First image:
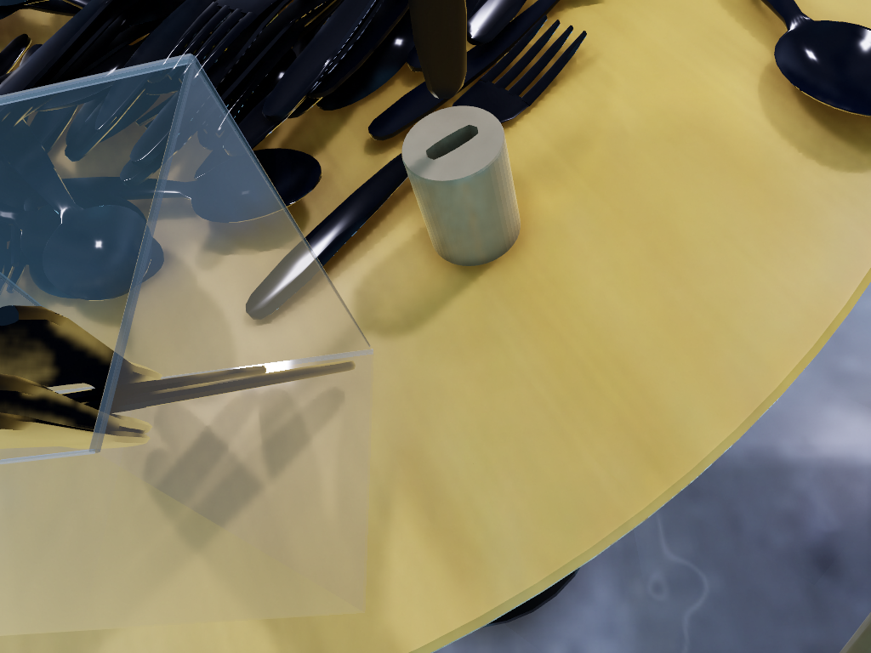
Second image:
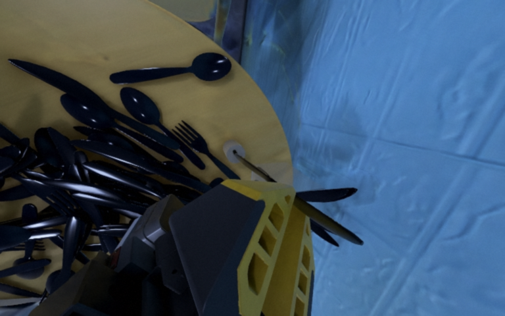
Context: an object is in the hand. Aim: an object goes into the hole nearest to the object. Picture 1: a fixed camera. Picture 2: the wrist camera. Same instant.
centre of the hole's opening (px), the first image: [452, 142]
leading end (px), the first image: [449, 93]
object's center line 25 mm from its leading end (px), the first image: [436, 9]
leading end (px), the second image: [235, 155]
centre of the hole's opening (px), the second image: [236, 154]
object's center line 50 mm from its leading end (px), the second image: [250, 166]
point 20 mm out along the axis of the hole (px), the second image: [239, 158]
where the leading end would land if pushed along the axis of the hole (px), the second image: [234, 153]
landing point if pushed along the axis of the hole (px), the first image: [459, 132]
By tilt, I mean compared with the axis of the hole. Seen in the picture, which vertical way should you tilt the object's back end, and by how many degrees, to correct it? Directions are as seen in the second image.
Down, 4°
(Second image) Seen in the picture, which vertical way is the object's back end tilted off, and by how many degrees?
Up, 4°
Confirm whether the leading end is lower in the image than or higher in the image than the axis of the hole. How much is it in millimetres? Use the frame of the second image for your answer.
higher, 2.3 mm
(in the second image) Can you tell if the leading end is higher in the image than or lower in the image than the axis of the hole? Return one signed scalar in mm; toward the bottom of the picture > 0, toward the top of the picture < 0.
-2.3
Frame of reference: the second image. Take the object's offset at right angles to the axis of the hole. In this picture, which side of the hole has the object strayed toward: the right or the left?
It has strayed toward the left.
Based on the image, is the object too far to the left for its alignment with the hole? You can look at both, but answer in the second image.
Yes
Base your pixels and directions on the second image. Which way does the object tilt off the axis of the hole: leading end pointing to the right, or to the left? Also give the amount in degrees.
left, 6 deg
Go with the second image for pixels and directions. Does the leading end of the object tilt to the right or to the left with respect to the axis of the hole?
left
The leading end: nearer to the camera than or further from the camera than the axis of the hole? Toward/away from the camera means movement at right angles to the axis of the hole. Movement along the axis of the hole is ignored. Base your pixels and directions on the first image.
further
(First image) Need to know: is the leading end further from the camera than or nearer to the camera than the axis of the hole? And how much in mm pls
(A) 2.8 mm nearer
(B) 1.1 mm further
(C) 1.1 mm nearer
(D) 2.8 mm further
D
